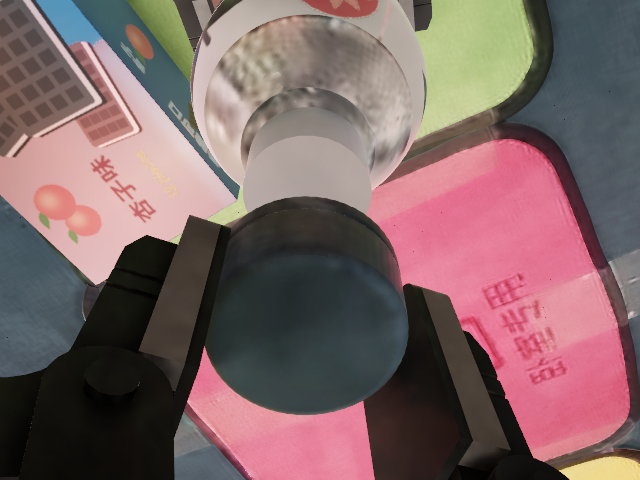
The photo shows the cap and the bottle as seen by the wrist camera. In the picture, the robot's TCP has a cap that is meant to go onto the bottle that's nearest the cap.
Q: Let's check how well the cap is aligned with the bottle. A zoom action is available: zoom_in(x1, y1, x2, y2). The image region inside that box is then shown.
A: zoom_in(120, 50, 470, 400)
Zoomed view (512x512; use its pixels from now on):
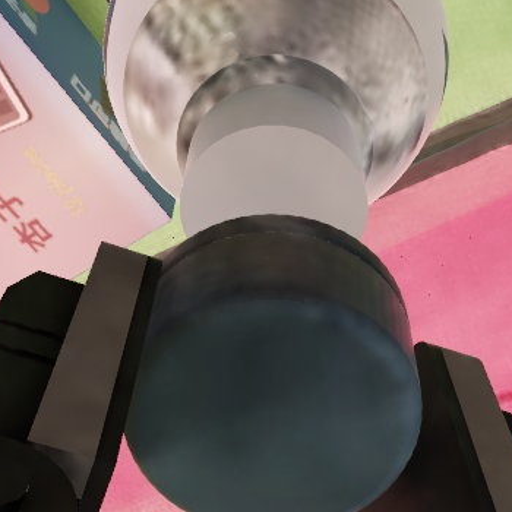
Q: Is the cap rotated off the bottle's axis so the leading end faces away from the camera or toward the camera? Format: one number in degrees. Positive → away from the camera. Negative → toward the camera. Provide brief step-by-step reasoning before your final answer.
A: Leading end at (271, 334)
10 mm back along its center line: (272, 384)
If it were straight, that would be at (271, 389)
The difference has a component of 5.0 px toward the camera
At about 7.21 px/mm, that's 5.0 / 7.21 = 0.7 mm
Its back end leans asin(0.7 / 10) = 4° that way, so its leading end points away from the camera
Answer: +4
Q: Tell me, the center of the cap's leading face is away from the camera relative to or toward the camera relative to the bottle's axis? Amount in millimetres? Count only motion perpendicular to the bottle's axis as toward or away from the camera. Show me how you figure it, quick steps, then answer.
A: Leading end at (271, 334), bottle at (273, 212)
Gap along the axis ≈ 29.6 mm
Pushed straight on, it lands at (273, 211)
Its miss has a component of 0.5 px toward the camera
Scale that way ≈ 6.14 px/mm
Offset = 0.5 / 6.14 = 0.1 mm
Answer: Toward, 0.1 mm
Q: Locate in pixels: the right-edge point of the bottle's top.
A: (368, 213)
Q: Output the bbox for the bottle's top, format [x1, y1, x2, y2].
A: [179, 124, 367, 290]
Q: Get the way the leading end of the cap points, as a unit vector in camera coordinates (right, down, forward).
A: [-0.02, -0.48, 0.87]
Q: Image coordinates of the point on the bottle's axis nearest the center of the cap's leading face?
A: (272, 335)
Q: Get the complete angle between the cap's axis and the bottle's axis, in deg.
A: 4°
